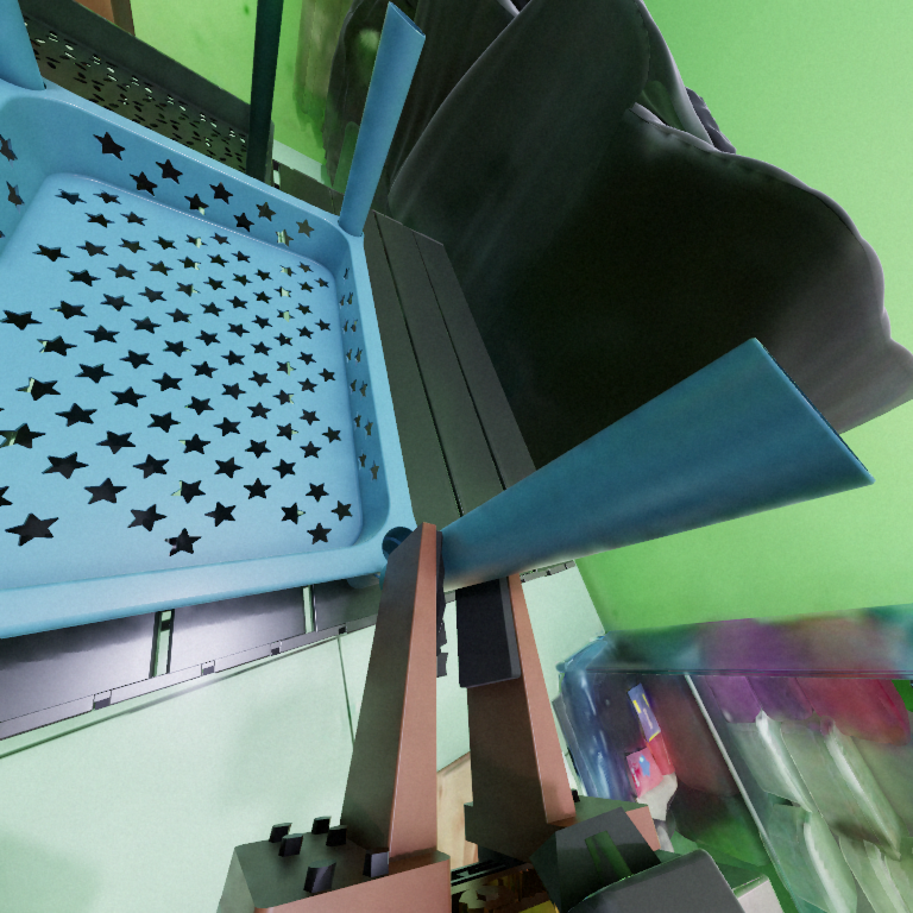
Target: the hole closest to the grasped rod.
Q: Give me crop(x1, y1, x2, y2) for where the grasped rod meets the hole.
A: crop(280, 470, 520, 710)
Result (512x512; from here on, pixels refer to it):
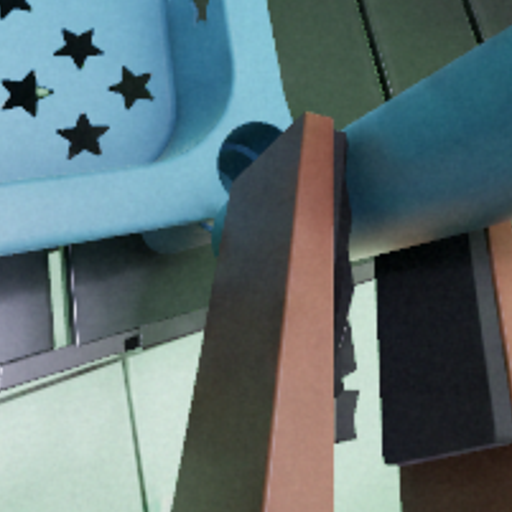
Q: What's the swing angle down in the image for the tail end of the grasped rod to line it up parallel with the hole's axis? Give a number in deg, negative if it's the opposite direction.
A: -1
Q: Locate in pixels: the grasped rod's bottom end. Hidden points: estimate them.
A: (251, 237)
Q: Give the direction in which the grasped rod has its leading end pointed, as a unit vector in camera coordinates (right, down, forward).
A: [-0.53, 0.46, 0.71]
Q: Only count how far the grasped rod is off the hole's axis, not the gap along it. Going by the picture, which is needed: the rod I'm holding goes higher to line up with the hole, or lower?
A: higher
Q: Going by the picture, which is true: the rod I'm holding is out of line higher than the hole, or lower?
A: lower
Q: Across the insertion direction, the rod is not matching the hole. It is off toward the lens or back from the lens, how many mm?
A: Toward the lens, 11.0 mm.
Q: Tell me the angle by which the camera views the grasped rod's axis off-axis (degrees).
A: 24°
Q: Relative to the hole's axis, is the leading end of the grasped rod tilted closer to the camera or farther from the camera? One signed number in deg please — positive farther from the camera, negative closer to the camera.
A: -1
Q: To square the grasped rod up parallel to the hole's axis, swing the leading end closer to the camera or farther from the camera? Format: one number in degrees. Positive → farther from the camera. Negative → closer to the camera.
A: 1
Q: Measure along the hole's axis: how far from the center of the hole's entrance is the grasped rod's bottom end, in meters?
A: 0.0048 m
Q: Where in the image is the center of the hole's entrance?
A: (260, 164)
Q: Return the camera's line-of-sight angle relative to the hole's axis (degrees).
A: 27°
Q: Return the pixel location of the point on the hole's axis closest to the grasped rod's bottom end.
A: (269, 158)
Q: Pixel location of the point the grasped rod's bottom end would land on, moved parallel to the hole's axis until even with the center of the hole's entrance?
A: (242, 241)
